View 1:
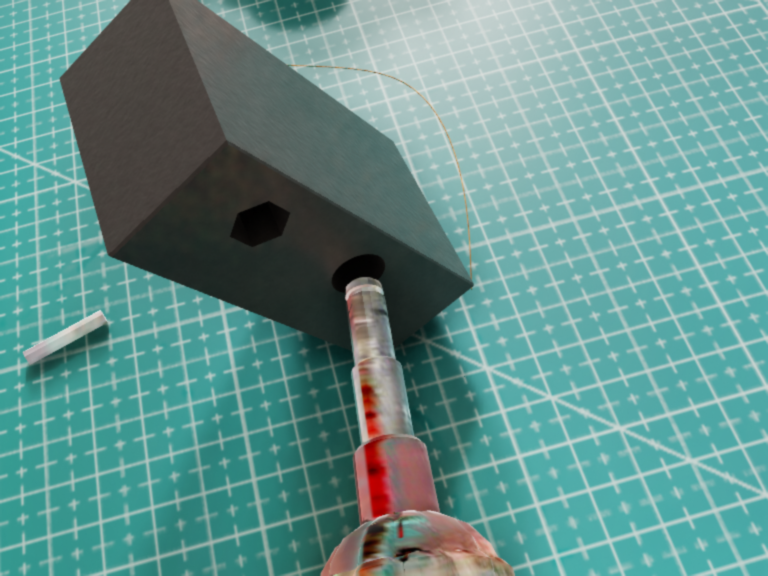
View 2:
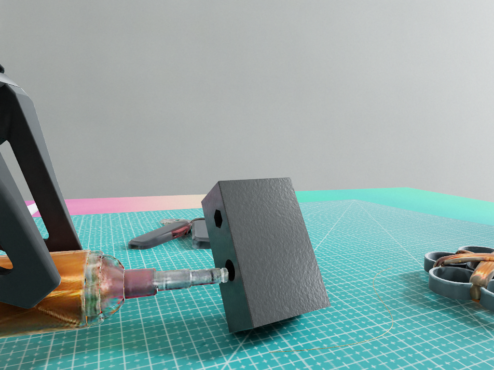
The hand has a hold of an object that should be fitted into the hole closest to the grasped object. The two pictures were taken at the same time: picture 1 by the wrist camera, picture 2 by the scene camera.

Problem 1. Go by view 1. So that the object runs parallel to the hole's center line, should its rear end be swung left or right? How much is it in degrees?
13.3° right

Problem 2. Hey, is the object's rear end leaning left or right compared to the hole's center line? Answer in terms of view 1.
left

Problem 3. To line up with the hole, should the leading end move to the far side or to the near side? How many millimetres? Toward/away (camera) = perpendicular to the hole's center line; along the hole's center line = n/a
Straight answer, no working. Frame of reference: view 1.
2 mm to the near side

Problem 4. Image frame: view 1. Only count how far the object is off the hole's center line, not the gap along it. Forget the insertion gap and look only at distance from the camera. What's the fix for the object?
Move it toward the camera.
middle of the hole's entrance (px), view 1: (358, 273)
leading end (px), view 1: (362, 285)
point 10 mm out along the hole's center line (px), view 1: (379, 316)
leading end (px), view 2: (227, 274)
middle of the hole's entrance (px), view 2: (230, 270)
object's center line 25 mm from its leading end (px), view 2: (172, 279)
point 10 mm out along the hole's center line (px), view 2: (210, 273)
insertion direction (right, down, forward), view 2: [0.87, -0.05, 0.49]
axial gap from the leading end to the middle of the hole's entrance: 1 mm
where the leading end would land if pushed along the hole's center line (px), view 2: (230, 274)
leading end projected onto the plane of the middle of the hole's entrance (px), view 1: (360, 280)
